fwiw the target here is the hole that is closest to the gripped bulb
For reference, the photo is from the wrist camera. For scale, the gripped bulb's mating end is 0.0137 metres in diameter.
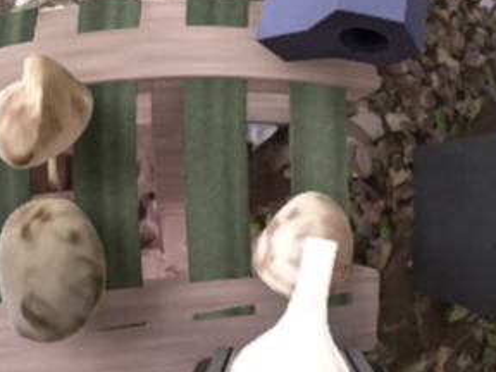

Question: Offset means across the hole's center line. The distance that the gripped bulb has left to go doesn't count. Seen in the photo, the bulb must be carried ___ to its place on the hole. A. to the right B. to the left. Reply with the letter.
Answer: A
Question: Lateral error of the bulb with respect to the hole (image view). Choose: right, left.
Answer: Left
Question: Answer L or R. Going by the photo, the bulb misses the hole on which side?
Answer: L
